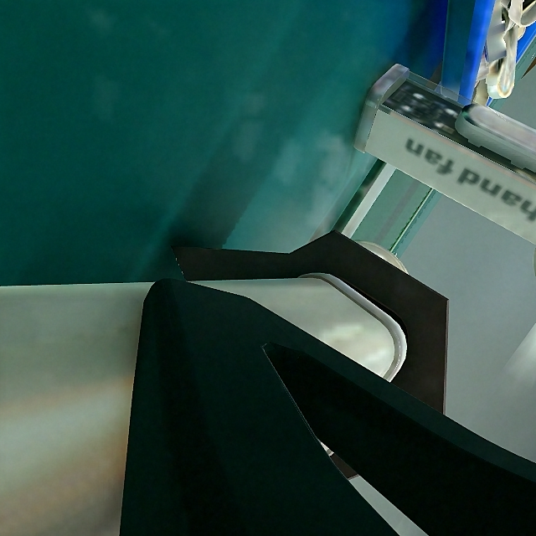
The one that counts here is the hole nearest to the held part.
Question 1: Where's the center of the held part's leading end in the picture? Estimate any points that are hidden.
(323, 360)
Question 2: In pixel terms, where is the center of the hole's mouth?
(326, 357)
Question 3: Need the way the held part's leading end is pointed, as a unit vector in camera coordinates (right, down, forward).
[0.51, 0.01, 0.86]
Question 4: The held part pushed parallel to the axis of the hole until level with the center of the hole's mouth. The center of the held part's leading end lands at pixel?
(326, 358)
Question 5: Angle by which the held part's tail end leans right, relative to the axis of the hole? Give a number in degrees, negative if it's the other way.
-16
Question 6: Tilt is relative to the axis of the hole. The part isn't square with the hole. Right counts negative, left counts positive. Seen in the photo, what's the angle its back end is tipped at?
16°
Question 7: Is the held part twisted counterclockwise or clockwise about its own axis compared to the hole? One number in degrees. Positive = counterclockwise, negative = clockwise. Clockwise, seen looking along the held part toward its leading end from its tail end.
-2
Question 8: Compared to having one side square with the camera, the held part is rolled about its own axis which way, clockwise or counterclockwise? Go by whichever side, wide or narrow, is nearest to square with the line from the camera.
counterclockwise
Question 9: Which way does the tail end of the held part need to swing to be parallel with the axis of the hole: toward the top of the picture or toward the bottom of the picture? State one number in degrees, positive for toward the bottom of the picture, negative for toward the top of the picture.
-6
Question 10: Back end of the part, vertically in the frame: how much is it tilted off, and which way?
6°, down
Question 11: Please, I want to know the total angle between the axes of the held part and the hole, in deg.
17°
